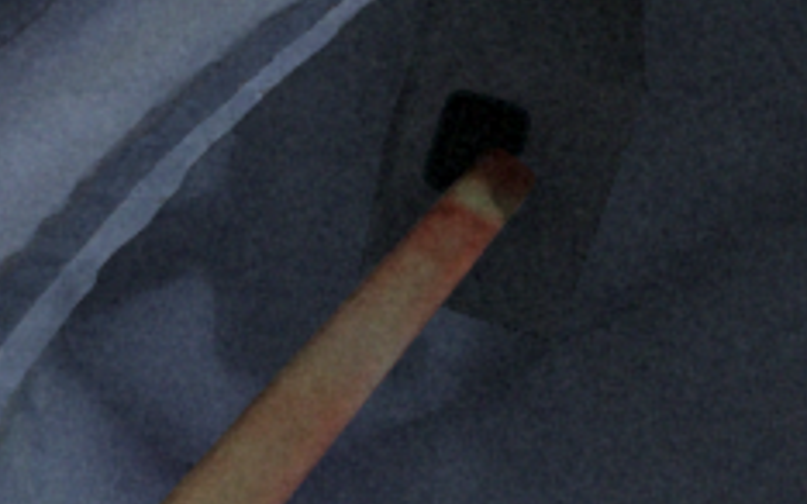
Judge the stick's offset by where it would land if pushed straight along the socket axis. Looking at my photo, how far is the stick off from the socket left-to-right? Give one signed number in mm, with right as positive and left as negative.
+3.5 mm

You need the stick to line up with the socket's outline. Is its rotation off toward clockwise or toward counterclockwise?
It's off toward clockwise.

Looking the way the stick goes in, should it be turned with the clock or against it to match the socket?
Against it

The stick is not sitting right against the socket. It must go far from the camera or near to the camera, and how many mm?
Near to the camera, by 1.4 mm.

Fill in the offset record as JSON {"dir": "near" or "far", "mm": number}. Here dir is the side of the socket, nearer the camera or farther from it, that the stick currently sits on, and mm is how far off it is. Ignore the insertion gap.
{"dir": "far", "mm": 1.4}

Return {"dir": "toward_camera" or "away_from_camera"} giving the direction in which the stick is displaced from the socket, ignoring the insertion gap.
{"dir": "away_from_camera"}

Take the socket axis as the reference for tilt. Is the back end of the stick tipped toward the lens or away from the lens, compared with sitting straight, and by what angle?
Toward the lens, 5.2°

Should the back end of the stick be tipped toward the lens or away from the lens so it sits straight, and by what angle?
Away from the lens, 5.2°

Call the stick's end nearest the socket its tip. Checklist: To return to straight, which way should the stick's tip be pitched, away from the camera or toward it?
The tip should be pitched 5.2° toward the camera.

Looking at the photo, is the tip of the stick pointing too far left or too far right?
It's pointing too far right.

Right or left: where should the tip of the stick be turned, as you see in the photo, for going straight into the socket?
left

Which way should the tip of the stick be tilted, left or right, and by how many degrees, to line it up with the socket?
Left, 12.1 degrees
